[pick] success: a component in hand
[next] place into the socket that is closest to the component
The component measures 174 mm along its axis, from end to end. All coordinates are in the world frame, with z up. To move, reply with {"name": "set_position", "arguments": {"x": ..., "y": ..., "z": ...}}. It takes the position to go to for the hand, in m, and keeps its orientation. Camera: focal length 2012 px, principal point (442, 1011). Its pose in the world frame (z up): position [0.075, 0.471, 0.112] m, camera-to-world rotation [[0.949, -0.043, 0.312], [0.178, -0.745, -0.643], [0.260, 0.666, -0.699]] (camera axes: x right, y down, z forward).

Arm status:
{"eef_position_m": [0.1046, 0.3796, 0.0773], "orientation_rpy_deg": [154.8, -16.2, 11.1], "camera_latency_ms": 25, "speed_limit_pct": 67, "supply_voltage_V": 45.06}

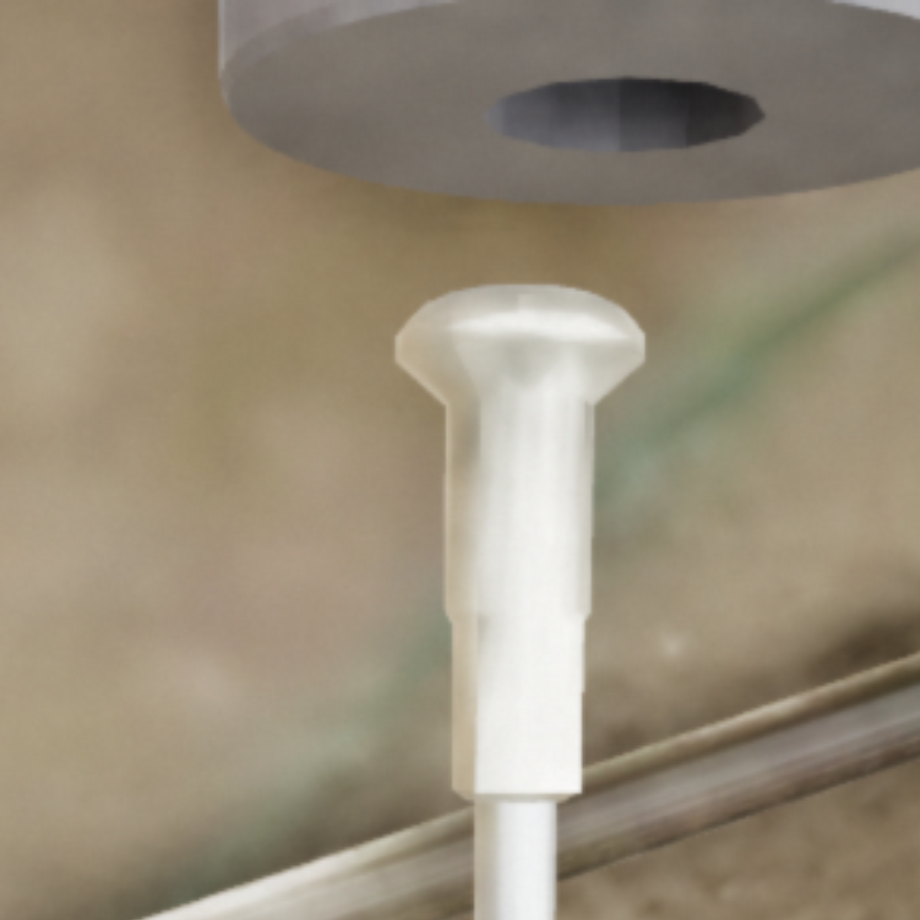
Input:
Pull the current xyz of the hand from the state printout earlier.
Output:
[0.1046, 0.3796, 0.0773]

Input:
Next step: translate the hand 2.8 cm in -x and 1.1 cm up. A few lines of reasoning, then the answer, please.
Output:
Now at [0.1046, 0.3796, 0.0773]
Move by [-0.0280, 0.0000, 0.0110]
x: 0.1046 - 0.0280 = 0.0766
y: 0.3796 + 0.0000 = 0.3796
z: 0.0773 + 0.0110 = 0.0883
Answer: {"name": "set_position", "arguments": {"x": 0.0766, "y": 0.3796, "z": 0.0883}}

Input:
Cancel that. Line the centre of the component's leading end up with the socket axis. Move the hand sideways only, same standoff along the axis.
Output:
{"name": "set_position", "arguments": {"x": 0.1092, "y": 0.3787, "z": 0.0759}}

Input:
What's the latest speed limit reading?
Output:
67%
